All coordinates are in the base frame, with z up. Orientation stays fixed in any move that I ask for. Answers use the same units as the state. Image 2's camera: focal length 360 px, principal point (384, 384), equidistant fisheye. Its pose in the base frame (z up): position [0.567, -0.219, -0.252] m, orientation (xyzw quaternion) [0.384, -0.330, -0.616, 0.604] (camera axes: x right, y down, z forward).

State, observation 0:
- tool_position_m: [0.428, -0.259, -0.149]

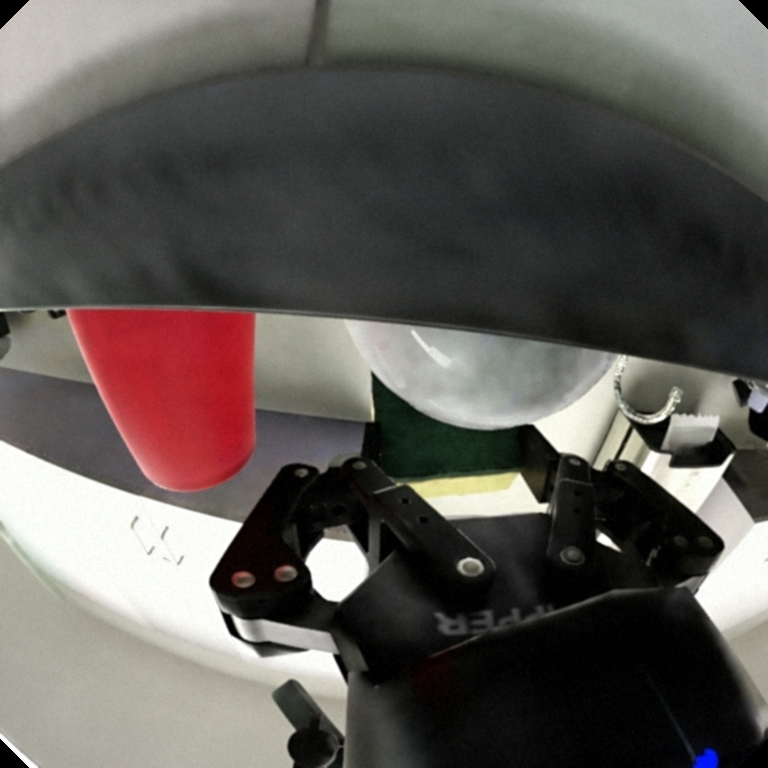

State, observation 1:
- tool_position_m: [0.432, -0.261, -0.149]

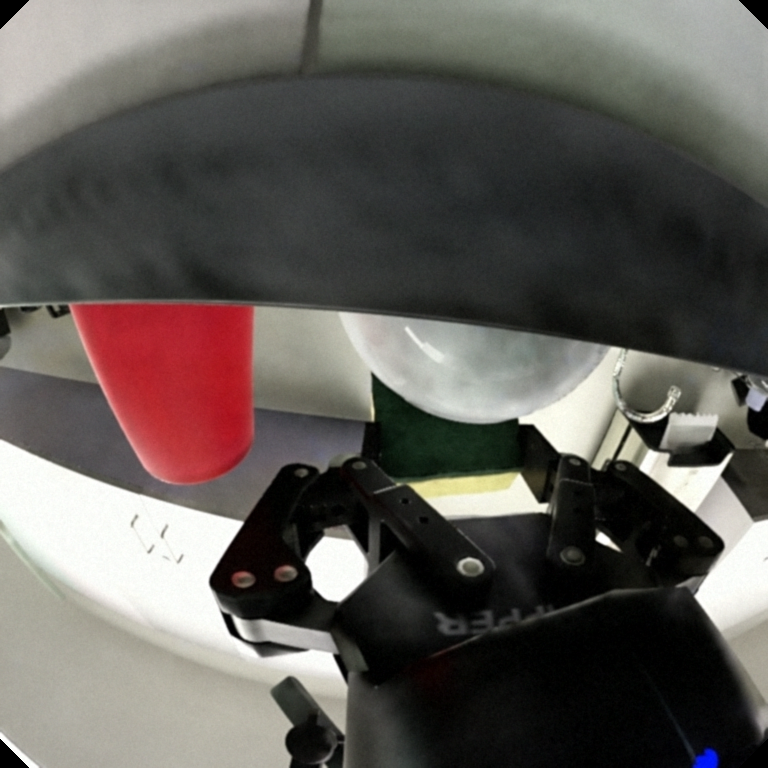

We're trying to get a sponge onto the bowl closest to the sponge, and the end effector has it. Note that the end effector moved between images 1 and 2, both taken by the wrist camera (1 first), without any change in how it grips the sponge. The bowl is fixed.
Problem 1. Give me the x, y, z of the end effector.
[0.432, -0.261, -0.149]
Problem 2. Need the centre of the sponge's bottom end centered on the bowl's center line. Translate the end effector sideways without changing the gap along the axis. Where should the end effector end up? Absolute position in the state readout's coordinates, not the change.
[0.443, -0.263, -0.149]
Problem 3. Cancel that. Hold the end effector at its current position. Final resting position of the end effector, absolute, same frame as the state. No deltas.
[0.432, -0.261, -0.149]
